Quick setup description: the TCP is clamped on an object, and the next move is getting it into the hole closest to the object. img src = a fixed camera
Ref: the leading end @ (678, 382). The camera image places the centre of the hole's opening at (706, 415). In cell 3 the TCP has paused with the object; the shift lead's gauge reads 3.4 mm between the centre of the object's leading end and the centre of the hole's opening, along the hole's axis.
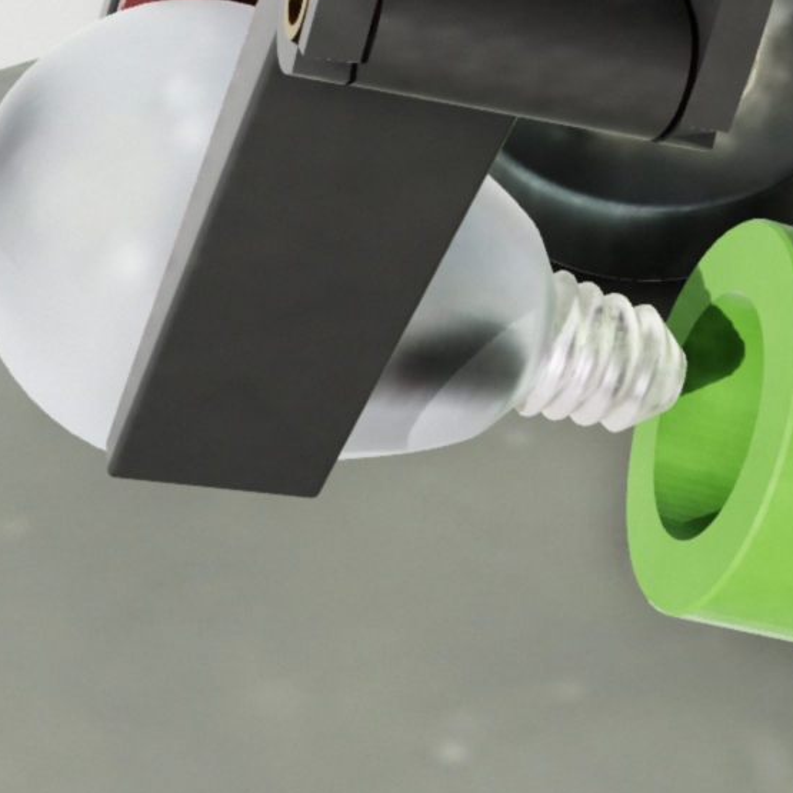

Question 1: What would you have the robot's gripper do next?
Swing the object's rear end 3° toward the bottom of the picture and 3° away from the viewer, pivoting on its leading end. Move the object 3.1 mm toward the bottom of the picture and 2.9 mm toward the viewer. Then push it straight in.

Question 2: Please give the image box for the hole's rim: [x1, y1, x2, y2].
[653, 291, 763, 540]

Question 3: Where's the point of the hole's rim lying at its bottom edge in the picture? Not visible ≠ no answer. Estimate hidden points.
(674, 540)

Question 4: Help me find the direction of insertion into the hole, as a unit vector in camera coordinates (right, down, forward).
[0.93, 0.22, 0.30]

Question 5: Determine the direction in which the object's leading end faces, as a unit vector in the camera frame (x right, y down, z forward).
[0.90, 0.26, 0.34]

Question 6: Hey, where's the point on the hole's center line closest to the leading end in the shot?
(680, 409)

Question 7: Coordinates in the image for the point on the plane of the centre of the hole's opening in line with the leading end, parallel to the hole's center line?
(703, 388)
